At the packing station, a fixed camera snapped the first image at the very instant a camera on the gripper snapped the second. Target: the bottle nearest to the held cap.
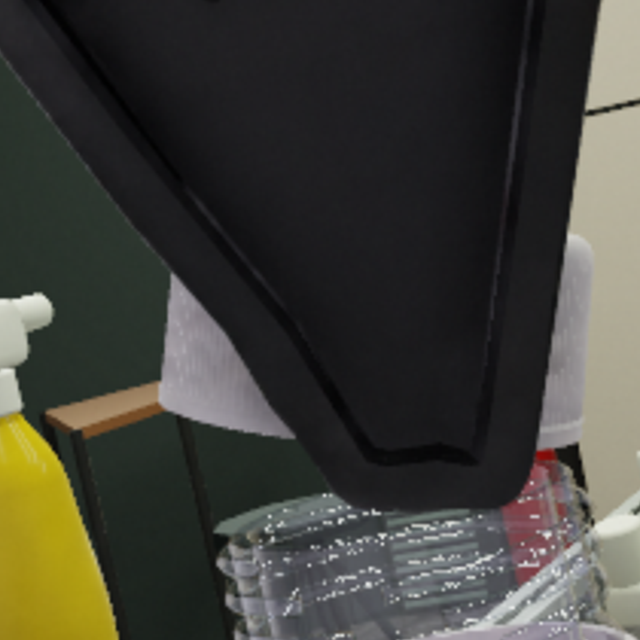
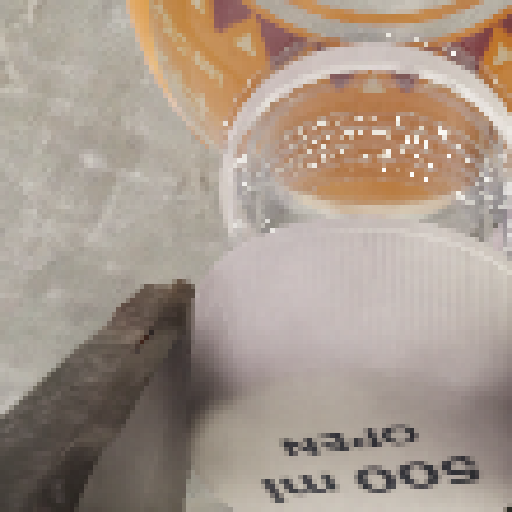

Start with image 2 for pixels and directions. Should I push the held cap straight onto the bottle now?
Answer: No. Tilt the held cap's back end 17° towards the camera, pivoting on its leading end. Then push it straight on.
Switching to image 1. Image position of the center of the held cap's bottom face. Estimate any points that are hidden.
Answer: (368, 416)
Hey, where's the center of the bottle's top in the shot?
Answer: (391, 504)
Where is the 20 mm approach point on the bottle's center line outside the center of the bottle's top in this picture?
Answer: (331, 231)
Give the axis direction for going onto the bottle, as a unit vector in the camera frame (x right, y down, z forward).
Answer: [0.22, 0.97, 0.10]
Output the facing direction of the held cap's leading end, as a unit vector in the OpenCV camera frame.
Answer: [-0.07, 0.99, 0.14]
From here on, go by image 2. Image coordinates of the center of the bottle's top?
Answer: (368, 279)
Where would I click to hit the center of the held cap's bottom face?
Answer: (368, 323)
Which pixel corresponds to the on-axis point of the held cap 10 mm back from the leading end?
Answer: (365, 423)
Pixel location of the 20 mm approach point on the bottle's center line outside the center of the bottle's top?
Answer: (364, 430)
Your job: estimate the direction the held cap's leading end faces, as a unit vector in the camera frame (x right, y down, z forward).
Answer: [0.02, -0.79, 0.61]
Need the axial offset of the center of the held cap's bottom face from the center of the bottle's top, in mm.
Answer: 6.6 mm
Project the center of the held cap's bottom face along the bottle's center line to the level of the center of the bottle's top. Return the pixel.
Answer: (369, 277)
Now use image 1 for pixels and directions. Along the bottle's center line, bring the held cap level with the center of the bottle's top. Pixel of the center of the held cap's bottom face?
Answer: (388, 504)
